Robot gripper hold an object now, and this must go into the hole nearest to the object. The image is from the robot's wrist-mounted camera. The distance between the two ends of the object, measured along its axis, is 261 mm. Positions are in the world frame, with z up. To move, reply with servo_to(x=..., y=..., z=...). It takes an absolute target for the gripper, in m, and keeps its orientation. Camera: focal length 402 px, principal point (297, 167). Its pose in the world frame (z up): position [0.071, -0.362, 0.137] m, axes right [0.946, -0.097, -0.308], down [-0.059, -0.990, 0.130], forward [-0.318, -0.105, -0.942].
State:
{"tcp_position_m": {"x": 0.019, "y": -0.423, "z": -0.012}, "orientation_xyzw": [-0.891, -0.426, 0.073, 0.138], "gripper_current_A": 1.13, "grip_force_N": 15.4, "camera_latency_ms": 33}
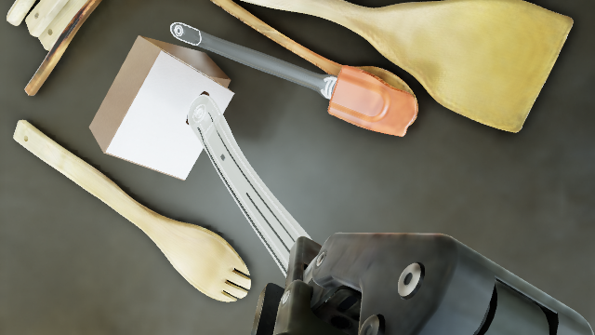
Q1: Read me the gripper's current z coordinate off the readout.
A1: -0.012 m
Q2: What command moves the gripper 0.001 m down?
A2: servo_to(x=0.019, y=-0.423, z=-0.013)
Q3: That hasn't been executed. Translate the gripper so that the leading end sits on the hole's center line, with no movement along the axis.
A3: servo_to(x=0.020, y=-0.428, z=-0.016)
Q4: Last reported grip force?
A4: 15.4 N
